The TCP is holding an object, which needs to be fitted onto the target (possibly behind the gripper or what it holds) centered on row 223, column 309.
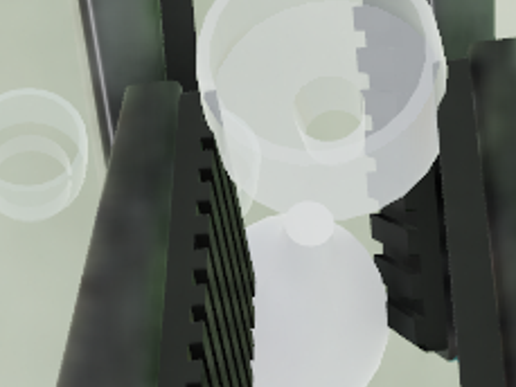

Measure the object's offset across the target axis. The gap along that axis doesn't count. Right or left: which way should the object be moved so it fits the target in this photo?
left
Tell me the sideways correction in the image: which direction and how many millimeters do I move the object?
Left, 0.7 mm
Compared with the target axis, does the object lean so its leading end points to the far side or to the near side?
Far side
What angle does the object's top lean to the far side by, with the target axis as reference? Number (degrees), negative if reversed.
-6
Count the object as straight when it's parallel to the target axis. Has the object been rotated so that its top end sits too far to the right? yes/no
no
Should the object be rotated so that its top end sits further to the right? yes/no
yes
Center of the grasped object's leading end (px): (334, 137)
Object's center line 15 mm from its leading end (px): (319, 61)
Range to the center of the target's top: 20.7 cm
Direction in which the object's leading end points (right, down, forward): [0.08, 0.39, 0.91]
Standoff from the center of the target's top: 17.4 mm
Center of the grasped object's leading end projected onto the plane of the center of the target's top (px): (317, 225)
